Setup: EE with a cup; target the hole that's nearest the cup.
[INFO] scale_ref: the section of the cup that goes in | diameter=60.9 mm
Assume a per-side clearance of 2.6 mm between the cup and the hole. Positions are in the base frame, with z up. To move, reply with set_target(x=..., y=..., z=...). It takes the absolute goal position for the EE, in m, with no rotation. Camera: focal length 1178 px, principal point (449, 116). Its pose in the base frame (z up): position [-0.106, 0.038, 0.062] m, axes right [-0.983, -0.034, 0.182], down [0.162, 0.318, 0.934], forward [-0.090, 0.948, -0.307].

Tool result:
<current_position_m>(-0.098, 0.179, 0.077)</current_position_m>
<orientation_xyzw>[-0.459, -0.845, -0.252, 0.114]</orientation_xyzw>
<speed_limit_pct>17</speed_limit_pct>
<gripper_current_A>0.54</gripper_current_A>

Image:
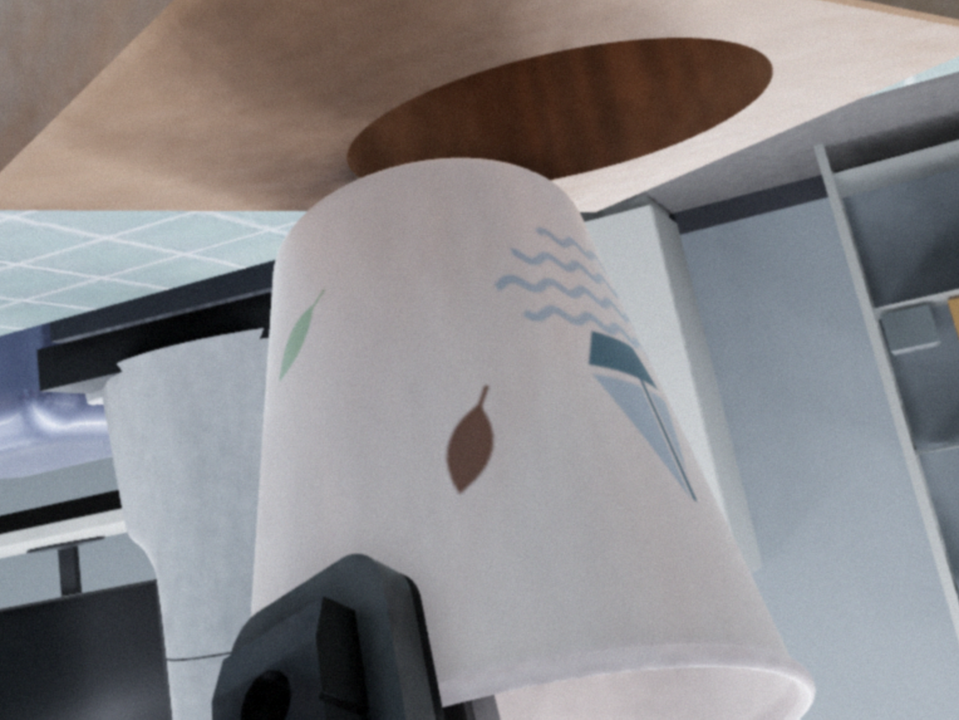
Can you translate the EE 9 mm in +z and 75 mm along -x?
set_target(x=-0.173, y=0.179, z=0.086)

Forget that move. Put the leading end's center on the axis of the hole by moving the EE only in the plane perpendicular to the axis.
set_target(x=-0.120, y=0.159, z=0.077)

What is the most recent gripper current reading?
0.54 A
